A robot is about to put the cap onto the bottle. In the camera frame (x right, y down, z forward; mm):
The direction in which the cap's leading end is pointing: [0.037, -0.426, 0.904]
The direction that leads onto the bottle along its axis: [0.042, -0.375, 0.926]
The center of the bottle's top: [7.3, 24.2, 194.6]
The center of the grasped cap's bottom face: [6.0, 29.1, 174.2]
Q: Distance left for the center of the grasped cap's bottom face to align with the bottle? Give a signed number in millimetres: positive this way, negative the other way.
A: -0.4
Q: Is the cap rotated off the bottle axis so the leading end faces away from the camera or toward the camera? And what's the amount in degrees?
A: 3° toward
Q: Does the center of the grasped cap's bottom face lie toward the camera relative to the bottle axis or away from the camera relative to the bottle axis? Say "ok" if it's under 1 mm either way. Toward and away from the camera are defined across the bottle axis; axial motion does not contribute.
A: Toward
